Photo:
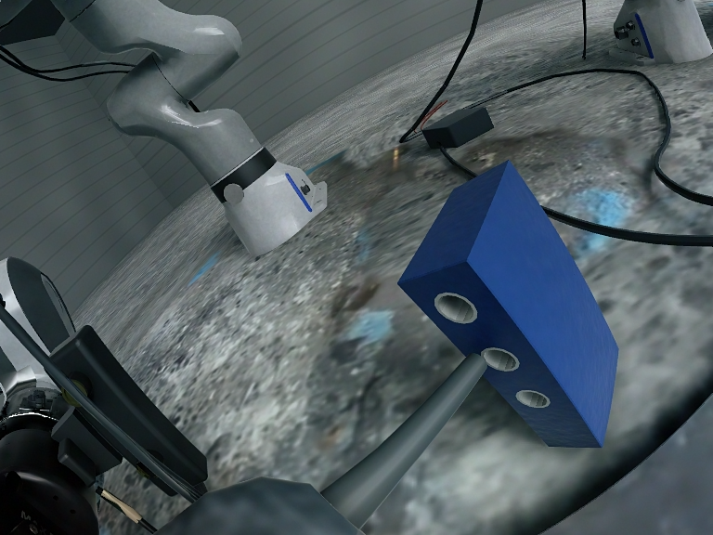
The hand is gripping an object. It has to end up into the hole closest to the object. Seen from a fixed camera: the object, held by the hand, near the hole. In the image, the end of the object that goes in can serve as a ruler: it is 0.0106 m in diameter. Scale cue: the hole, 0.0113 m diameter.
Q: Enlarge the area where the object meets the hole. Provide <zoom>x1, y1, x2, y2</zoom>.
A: <zoom>380, 280, 570, 470</zoom>
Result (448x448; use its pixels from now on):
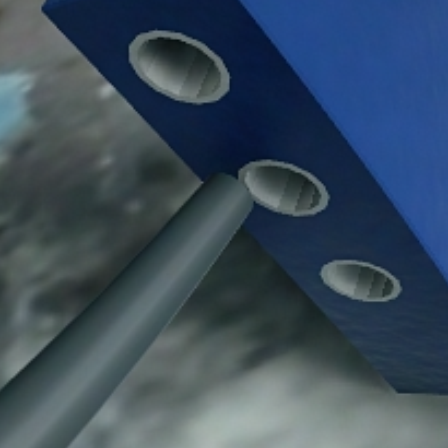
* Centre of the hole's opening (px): (282, 189)
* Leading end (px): (230, 192)
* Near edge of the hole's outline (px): (291, 169)
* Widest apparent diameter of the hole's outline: 78 px
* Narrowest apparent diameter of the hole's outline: 40 px
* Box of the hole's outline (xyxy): [245, 165, 320, 211]
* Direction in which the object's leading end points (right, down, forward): [0.70, -0.55, 0.46]
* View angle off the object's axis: 60°
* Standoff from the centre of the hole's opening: 3.6 mm
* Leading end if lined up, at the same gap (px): (275, 210)
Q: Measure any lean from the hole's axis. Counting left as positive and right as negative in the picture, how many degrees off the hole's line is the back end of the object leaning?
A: 14°
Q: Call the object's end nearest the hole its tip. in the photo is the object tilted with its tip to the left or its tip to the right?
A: right
